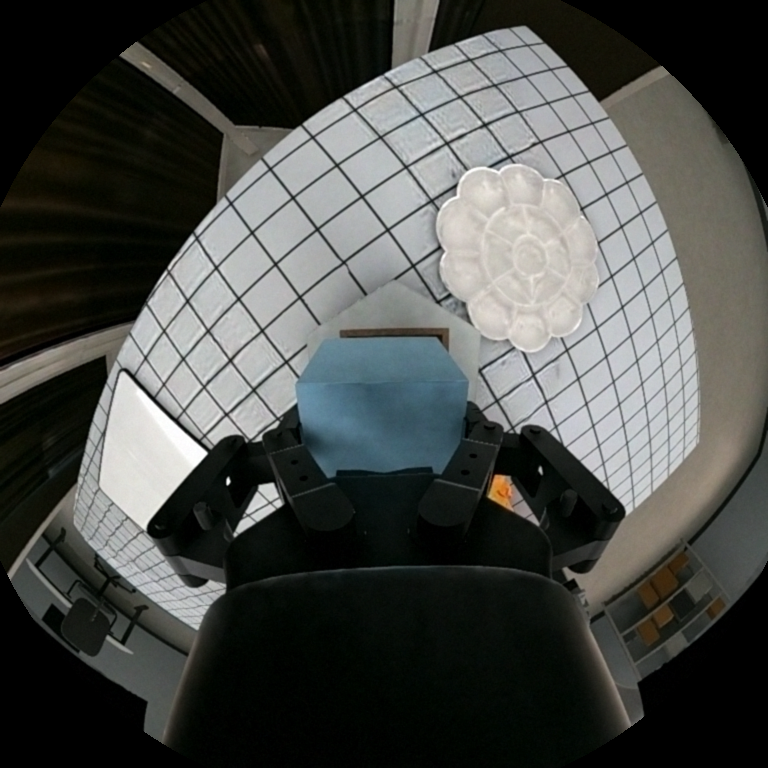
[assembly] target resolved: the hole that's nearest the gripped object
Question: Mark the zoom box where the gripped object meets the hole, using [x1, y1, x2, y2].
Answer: [280, 250, 540, 510]
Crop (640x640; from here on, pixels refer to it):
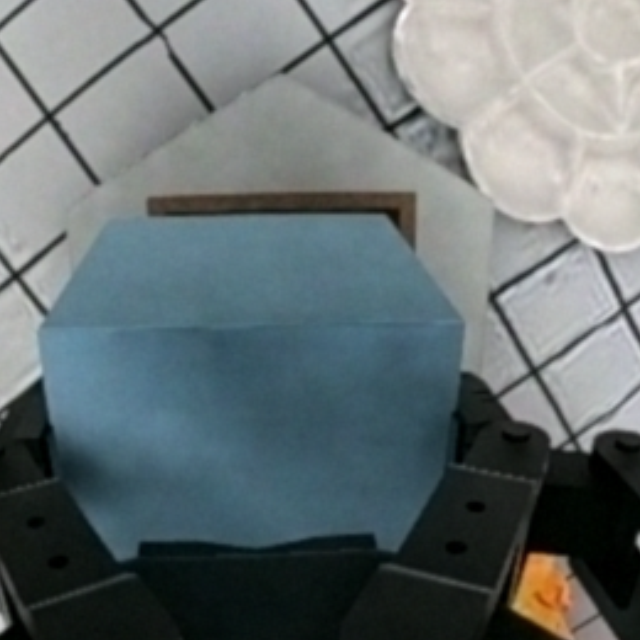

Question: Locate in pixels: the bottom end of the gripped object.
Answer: (249, 341)

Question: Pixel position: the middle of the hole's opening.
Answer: (284, 322)

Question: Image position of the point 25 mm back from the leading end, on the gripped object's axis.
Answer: (251, 385)

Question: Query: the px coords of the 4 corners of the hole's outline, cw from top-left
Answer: (162, 212), (401, 207), (392, 420), (176, 426)

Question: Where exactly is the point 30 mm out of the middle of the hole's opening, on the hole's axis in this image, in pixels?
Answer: (289, 356)

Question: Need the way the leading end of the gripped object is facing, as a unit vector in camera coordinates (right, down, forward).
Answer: [-0.03, -0.40, 0.91]

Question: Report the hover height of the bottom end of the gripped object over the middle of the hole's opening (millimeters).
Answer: 37

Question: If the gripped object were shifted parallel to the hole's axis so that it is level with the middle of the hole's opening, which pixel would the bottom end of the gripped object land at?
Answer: (248, 301)

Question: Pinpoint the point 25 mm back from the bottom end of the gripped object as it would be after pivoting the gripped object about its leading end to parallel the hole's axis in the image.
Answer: (249, 378)

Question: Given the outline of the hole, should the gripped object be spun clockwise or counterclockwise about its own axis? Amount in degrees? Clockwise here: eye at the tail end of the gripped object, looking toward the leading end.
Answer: 0.7° counterclockwise

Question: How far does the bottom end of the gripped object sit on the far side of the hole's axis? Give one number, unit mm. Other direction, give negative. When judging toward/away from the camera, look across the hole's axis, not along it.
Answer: -8

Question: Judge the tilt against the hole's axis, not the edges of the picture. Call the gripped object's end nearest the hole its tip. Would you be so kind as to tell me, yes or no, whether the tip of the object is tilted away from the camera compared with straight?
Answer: No

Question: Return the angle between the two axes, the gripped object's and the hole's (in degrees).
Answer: 4.3
